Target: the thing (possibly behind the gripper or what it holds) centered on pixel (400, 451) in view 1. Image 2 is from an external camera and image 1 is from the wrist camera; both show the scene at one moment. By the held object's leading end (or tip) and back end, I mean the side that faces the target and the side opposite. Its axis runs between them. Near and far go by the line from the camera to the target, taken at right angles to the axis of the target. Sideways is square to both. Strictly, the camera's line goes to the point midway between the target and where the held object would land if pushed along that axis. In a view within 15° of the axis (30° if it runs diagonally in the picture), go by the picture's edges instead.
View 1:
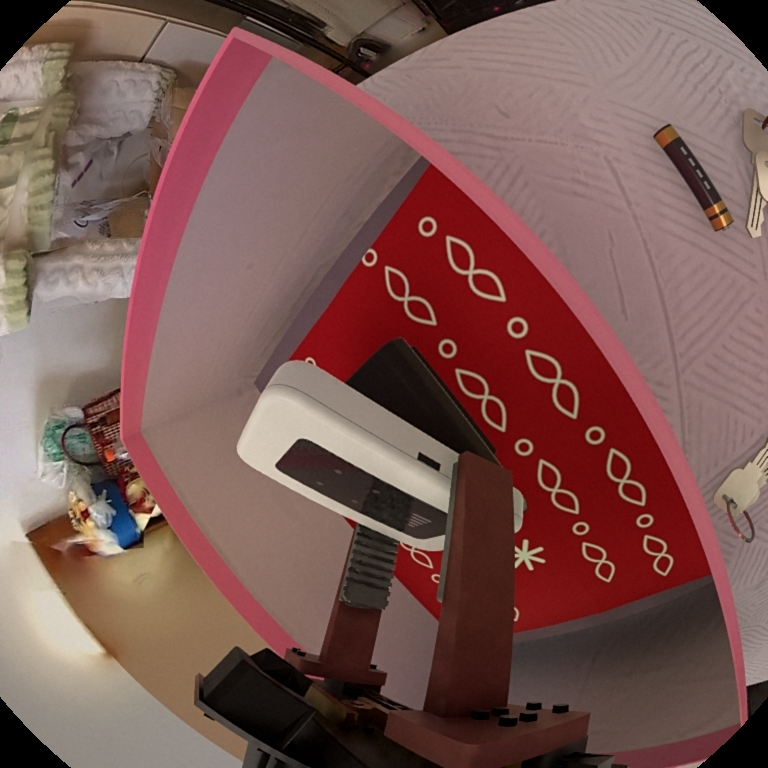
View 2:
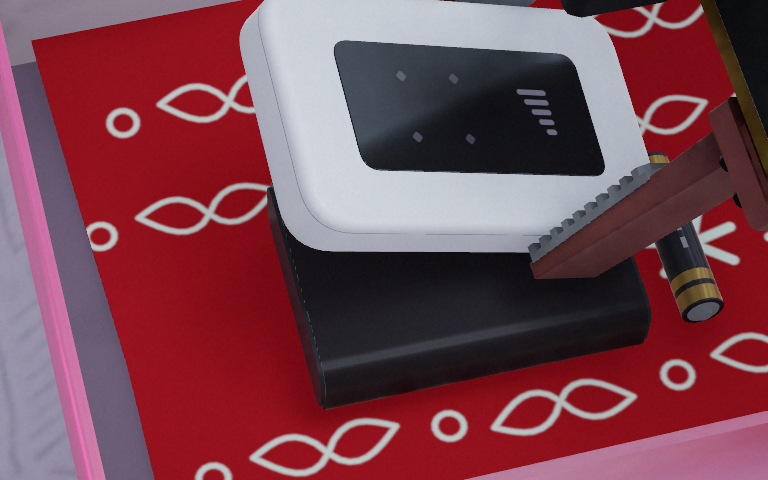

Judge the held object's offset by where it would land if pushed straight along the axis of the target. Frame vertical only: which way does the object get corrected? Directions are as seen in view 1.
Toward the bottom
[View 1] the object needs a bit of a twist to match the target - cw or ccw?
cw
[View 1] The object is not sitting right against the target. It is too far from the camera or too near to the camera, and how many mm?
Too near to the camera, by 11.9 mm.
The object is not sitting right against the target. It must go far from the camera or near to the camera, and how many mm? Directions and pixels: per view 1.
Far from the camera, by 11.9 mm.
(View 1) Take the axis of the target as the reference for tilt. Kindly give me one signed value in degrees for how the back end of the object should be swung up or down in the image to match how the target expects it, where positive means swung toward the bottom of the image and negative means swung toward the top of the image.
-25°
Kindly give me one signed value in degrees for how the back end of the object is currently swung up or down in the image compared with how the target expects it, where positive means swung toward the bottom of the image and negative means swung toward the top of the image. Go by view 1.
+25°
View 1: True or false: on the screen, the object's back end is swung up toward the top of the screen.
False
